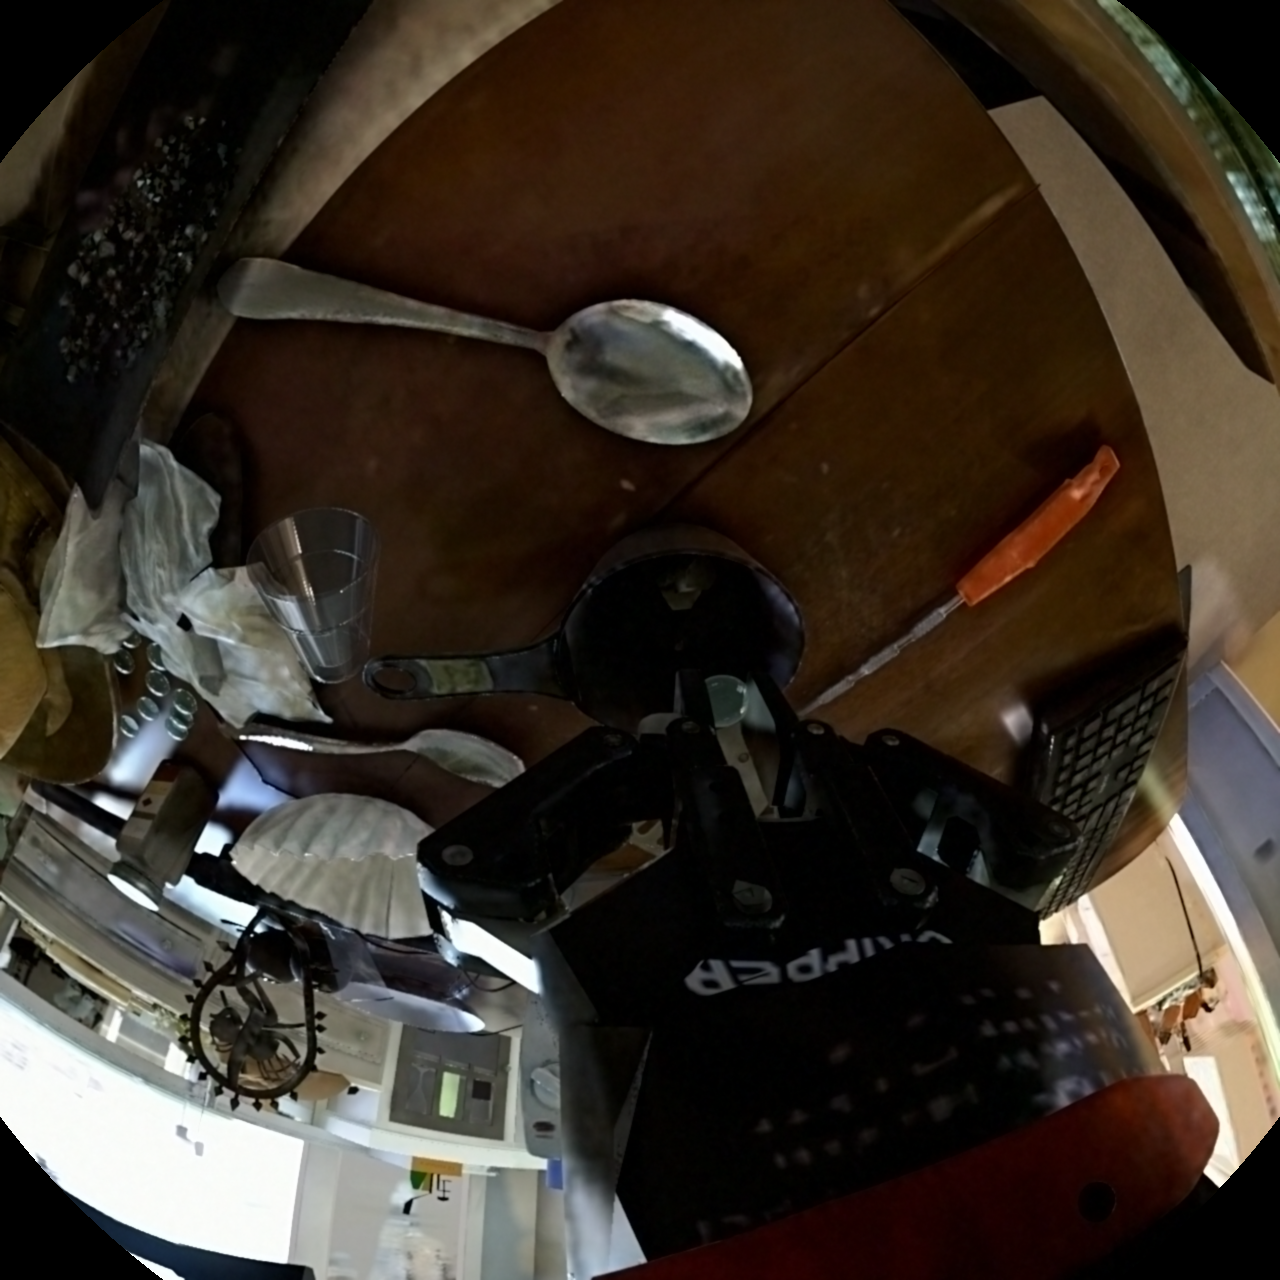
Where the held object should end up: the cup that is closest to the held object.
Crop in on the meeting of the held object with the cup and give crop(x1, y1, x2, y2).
crop(440, 470, 890, 920)
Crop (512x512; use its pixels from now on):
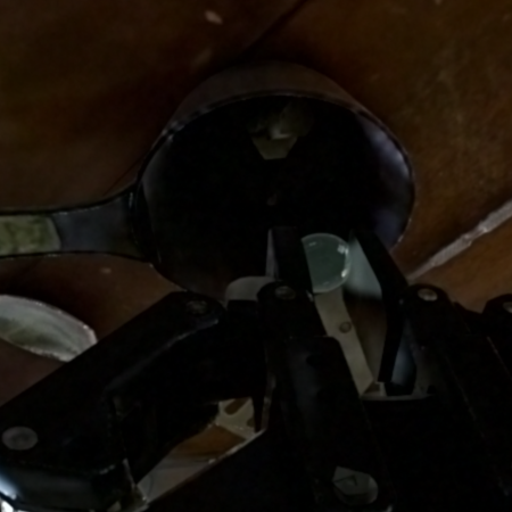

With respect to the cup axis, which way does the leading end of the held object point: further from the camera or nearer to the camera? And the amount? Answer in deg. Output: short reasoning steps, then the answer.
Leading end at [317, 255]
10 mm back along its center line: [322, 279]
If it were straight, that would be at [322, 280]
The difference has a component of 1.6 px nearer to the camera
At about 2.6 px/mm, that's 1.6 / 2.6 = 0.6 mm
Its back end leans asin(0.6 / 10) = 3° that way, so its leading end points further from the camera
Final answer: further, 3 degrees

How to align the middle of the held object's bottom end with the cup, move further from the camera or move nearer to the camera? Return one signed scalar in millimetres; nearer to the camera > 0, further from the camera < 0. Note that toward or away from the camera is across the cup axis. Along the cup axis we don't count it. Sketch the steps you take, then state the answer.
Leading end at [317, 255], cup at [275, 215]
Gap along the axis ≈ 21.6 mm
Pushed straight in, it lands at [309, 207]
Its miss has a component of 3.1 px nearer to the camera
Scale that way ≈ 2.53 px/mm
Offset = 3.1 / 2.53 = 1.2 mm
Final answer: -1.2

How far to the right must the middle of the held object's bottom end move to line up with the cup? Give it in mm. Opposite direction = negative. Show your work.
Leading end at [317, 255], cup at [275, 215]
Gap along the axis ≈ 21.6 mm
Pushed straight in, it lands at [309, 207]
Its miss has a component of 34.2 px to the right
Scale that way ≈ 3.26 px/mm
Offset = 34.2 / 3.26 = 10.5 mm
Final answer: -10.5
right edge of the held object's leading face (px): [349, 250]
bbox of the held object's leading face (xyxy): [286, 229, 349, 279]
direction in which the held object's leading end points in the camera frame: [0.00, -0.56, 0.83]
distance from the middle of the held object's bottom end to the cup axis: 10.6 mm
